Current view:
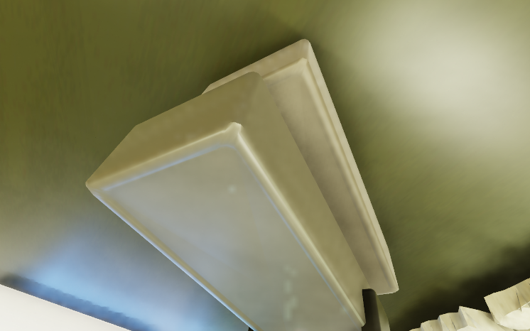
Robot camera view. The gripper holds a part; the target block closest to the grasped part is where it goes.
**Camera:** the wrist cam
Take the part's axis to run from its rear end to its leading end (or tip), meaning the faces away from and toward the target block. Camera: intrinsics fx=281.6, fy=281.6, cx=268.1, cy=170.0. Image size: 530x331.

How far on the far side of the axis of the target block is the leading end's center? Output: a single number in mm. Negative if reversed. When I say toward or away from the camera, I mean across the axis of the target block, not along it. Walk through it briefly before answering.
Leading end at (281, 230), target block at (312, 220)
Gap along the axis ≈ 7.5 mm
Pushed straight on, it lands at (283, 217)
Its miss has a component of 0.8 px toward the camera
Scale that way ≈ 1.62 px/mm
Offset = 0.8 / 1.62 = 0.5 mm
=> -0.5

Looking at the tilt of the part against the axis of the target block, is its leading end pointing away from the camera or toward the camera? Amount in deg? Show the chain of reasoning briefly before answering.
Leading end at (281, 230)
20 mm back along its center line: (277, 275)
If it were straight, that would be at (276, 273)
The difference has a component of 2.2 px away from the camera
At about 1.63 px/mm, that's 2.2 / 1.63 = 1.3 mm
Its rear end leans asin(1.3 / 20) = 4° that way, so its leading end points toward the camera
=> toward, 4 degrees

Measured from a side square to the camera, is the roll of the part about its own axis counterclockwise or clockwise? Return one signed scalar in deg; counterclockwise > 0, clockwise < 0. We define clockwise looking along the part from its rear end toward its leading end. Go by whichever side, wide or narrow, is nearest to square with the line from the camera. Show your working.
Across its leading end, its midline runs from (234, 241) to (335, 218)
Square to the camera, that would run from (226, 225) to (337, 236)
So it's rolled about 28° counterclockwise
=> +28

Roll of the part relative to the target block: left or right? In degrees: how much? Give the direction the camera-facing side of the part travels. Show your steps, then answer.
Across its leading end, its midline runs from (234, 241) to (335, 218)
Matched to the target block, that would run from (234, 241) to (335, 218)
So it's rolled about 0°
=> 0 degrees

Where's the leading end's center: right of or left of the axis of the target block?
left

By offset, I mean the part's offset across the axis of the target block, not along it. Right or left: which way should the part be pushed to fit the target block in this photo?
It should be pushed to the right.

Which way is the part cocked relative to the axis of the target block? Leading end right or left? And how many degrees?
left, 1 degree

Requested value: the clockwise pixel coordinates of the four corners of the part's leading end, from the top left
(131, 126), (257, 66), (375, 296), (292, 306)

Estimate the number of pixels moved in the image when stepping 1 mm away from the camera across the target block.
1.6

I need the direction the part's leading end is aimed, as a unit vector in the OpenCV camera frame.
[0.11, -0.65, 0.76]
